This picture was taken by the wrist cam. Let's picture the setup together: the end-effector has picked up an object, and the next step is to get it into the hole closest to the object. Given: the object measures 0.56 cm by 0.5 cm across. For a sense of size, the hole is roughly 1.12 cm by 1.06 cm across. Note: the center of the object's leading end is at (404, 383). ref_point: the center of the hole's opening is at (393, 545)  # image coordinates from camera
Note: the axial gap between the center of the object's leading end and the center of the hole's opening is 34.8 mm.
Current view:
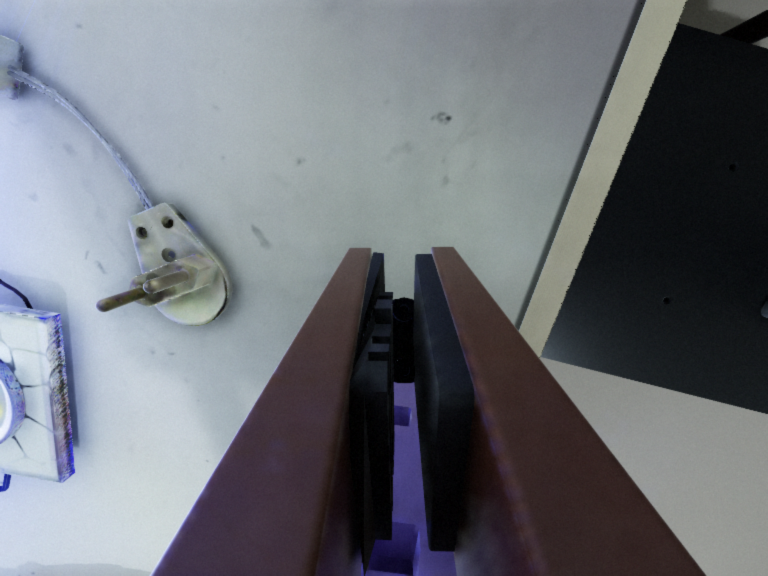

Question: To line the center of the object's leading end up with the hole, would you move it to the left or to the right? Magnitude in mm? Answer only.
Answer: Right, 3.0 mm
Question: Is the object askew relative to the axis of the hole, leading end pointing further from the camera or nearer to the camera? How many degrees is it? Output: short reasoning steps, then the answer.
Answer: If it were straight, the object would be seen about 60° from end-on
It's seen about 86° from end-on
Its back end leans 86 - 60 = 26° further from the camera, so its leading end points nearer to the camera
Final answer: Nearer, 26°
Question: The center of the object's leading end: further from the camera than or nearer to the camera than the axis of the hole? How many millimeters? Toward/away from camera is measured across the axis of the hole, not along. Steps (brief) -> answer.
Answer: Leading end at (404, 383), hole at (393, 545)
Gap along the axis ≈ 34.8 mm
Pushed straight in, it lands at (383, 519)
Its miss has a component of 22.4 px further from the camera
Scale that way ≈ 4.37 px/mm
Offset = 22.4 / 4.37 = 5.1 mm
Final answer: Further, 5.1 mm
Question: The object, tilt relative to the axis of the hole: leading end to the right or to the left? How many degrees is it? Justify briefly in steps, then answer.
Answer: Leading end at (404, 383)
10 mm back along its center line: (403, 332)
If it were straight, that would be at (411, 337)
The difference has a component of 8.9 px to the left
At about 5.04 px/mm, that's 8.9 / 5.04 = 1.8 mm
Its back end leans asin(1.8 / 10) = 10° that way, so its leading end points to the right
Final answer: Right, 10°
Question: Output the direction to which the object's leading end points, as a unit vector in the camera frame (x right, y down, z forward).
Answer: [0.00, 0.98, -0.21]
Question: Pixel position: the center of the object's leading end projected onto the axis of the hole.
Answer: (417, 400)
